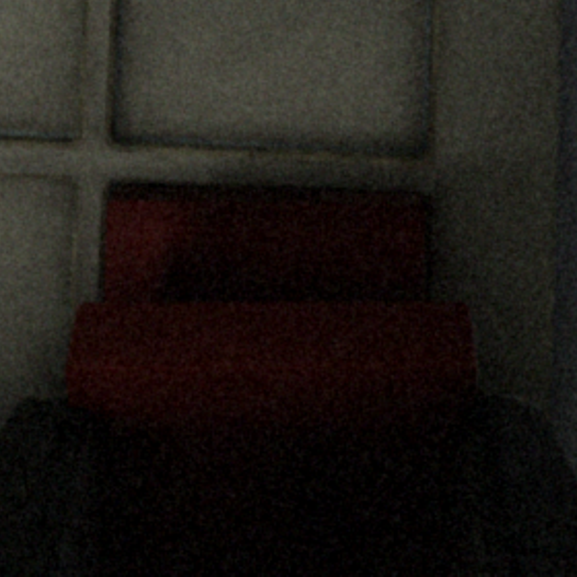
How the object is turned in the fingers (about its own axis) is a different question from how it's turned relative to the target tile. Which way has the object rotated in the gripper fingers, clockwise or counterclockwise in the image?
Counterclockwise

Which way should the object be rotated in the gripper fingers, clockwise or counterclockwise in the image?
Clockwise

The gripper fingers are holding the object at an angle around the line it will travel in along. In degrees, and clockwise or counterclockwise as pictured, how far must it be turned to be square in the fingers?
2 degrees, clockwise

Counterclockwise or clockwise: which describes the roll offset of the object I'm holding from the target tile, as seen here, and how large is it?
Counterclockwise, 2°.

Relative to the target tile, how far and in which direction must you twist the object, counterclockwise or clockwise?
Twist it 2° clockwise.

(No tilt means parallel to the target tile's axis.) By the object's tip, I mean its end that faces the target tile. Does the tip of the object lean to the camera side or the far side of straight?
It leans to the camera side, by 32°.

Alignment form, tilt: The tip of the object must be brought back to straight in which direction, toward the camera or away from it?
The tip must be brought back 32° away from the camera.

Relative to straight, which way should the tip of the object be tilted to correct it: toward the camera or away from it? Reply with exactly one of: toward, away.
away

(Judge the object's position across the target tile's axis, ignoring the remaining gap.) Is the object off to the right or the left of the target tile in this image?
The right

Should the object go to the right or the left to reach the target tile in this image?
The left

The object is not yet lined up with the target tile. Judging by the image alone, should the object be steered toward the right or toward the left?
Toward the left
